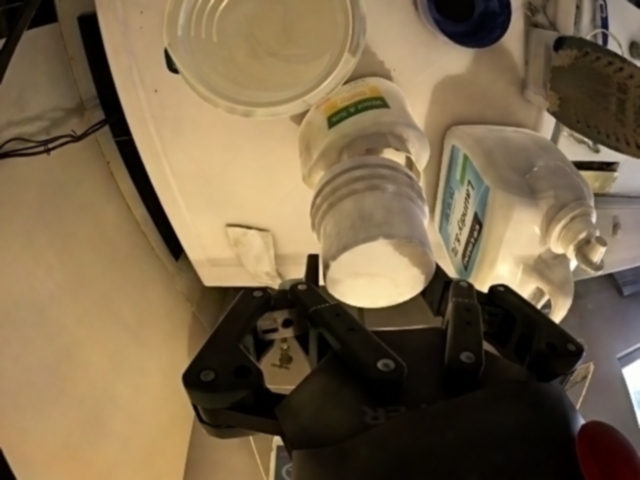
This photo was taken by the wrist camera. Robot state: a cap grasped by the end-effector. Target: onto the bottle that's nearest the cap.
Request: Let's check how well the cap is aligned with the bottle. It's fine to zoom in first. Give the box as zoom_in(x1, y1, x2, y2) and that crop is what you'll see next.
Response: zoom_in(230, 80, 470, 320)
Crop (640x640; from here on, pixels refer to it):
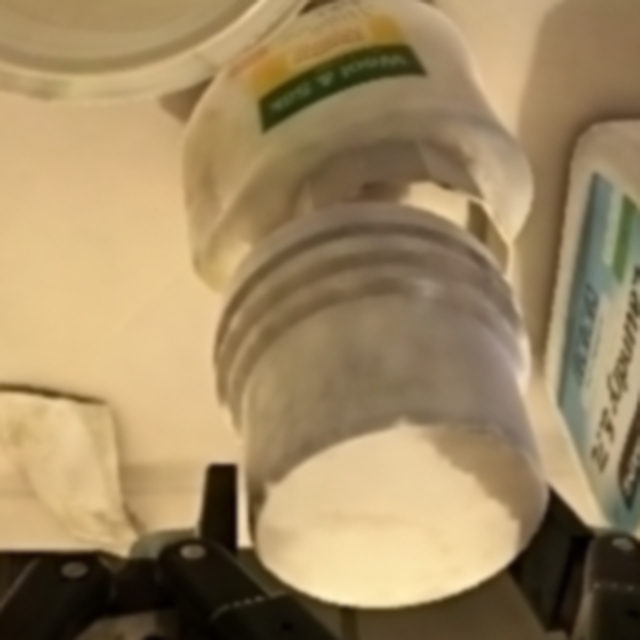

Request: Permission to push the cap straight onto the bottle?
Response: Not yet. Move the cap 12.6 mm right and 6.3 mm to the far side. Then push it straight on.
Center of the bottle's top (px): x=403, y=282
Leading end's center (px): x=366, y=330
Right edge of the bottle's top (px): x=514, y=257
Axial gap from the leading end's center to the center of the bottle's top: 26.2 mm
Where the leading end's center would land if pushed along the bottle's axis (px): x=355, y=273
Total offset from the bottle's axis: 14.1 mm
